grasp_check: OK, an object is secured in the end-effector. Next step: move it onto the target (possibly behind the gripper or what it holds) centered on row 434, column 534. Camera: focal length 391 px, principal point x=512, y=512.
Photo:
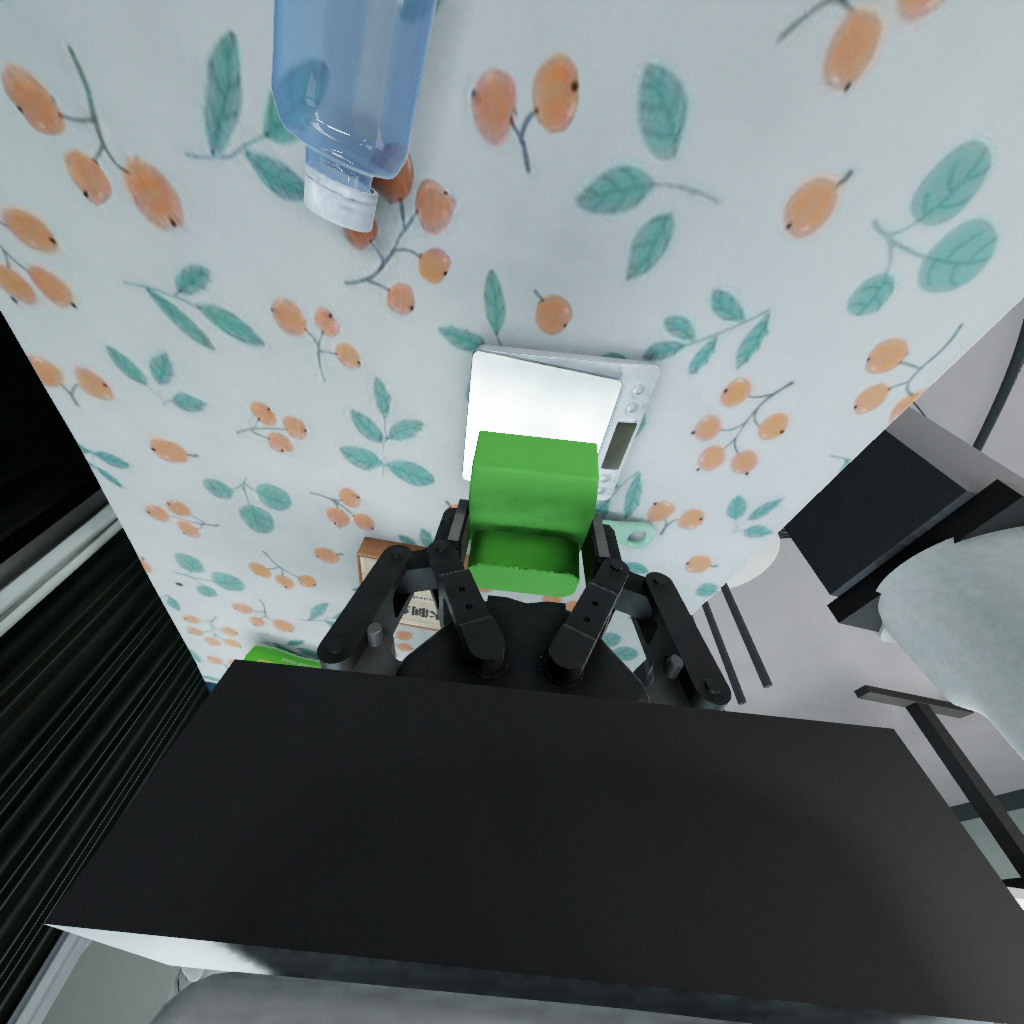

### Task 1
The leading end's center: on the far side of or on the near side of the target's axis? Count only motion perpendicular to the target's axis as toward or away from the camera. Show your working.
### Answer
Leading end at x=531, y=476, target at x=534, y=434
Gap along the axis ≈ 57.2 mm
Pushed straight on, it lands at x=533, y=428
Its miss has a component of 6.0 px to the near side
Scale that way ≈ 1.28 px/mm
Offset = 6.0 / 1.28 = 4.7 mm
Final answer: near side

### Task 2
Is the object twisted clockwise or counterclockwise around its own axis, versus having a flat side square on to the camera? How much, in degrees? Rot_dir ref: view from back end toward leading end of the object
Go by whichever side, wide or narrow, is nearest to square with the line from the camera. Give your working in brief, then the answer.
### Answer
Across its leading end, its midline runs from x=479, y=470 to x=584, y=482
Square to the camera, that would run from x=479, y=472 to x=585, y=480
So it's rolled about 3° clockwise
Final answer: 3° clockwise

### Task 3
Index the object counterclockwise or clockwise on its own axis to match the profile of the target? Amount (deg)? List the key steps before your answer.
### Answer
Across its leading end, its midline runs from x=479, y=470 to x=584, y=482
Matched to the target, that would run from x=479, y=468 to x=583, y=485
So it's rolled about 4° counterclockwise
Final answer: 4° clockwise

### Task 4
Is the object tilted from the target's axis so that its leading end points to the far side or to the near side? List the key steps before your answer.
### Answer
If it were straight, the object would be seen about 35° from end-on
It's seen about 48° from end-on
Its back end leans 48 - 35 = 13° to the far side, so its leading end points to the near side
Final answer: near side

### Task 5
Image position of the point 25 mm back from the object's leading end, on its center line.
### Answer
x=529, y=510

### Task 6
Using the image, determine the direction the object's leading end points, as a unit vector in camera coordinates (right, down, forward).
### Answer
[0.09, -0.79, 0.60]

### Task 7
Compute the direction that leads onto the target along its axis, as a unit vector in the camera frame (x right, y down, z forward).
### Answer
[0.06, -0.65, 0.76]

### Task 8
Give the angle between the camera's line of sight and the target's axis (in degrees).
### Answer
29

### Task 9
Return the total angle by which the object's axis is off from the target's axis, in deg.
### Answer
12
